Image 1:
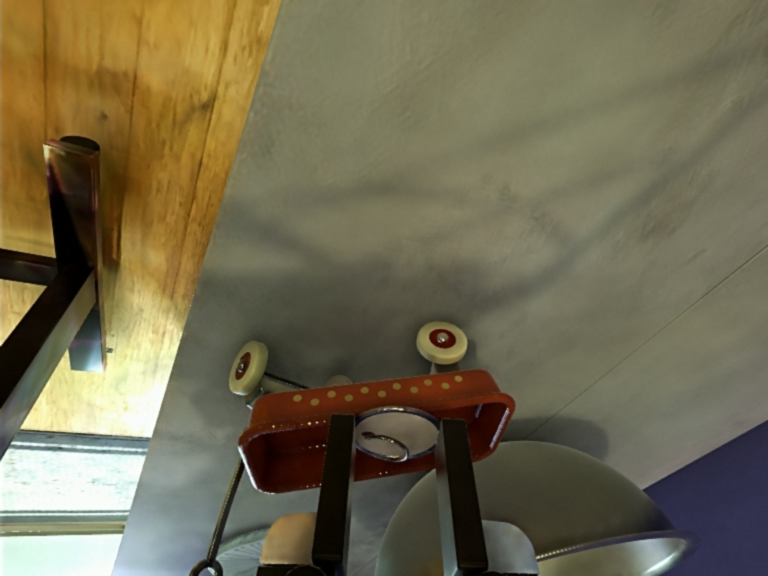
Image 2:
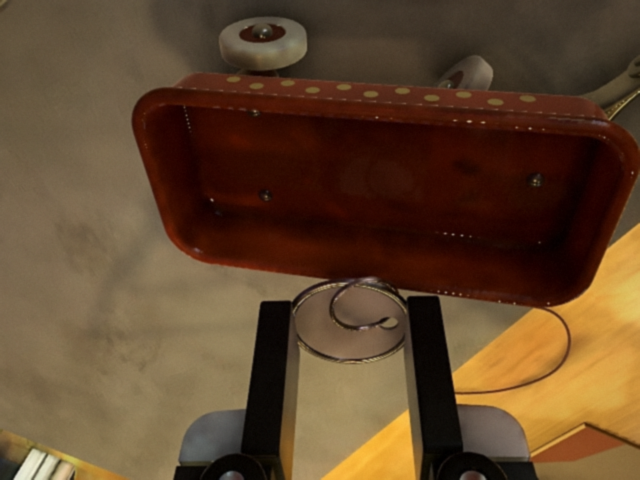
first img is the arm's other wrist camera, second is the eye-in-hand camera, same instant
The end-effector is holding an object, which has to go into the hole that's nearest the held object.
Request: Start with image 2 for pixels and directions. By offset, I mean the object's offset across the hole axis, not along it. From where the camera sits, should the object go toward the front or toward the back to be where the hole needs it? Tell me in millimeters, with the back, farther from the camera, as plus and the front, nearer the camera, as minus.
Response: -27.0 mm
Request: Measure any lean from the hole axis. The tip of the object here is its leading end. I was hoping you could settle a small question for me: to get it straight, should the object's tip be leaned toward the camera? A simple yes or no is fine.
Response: Yes
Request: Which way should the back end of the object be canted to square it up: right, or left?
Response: It should be canted left.
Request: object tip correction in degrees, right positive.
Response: 11
